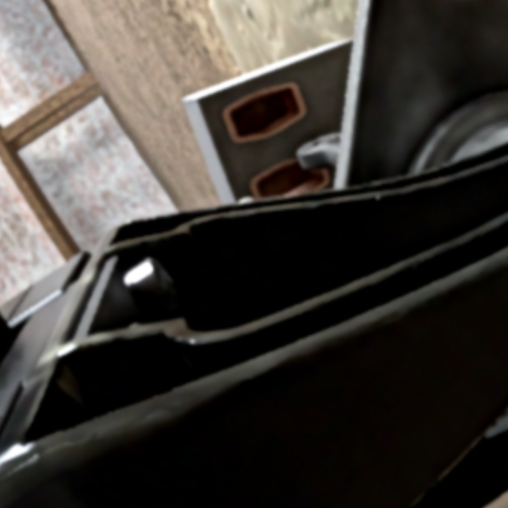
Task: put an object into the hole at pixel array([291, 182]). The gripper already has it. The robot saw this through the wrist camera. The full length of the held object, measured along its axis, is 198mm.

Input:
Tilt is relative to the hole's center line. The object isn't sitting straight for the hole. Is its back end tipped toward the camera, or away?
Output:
Toward
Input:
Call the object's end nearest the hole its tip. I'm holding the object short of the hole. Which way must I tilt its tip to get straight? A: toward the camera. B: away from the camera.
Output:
A
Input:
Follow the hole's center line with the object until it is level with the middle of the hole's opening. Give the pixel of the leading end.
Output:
(306, 146)
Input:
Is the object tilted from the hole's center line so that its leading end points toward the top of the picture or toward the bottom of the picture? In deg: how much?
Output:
Up, 1°
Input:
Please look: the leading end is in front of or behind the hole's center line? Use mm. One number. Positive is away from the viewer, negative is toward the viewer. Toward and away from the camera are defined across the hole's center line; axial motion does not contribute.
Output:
2.8
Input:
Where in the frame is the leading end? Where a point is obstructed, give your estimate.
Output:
(318, 148)
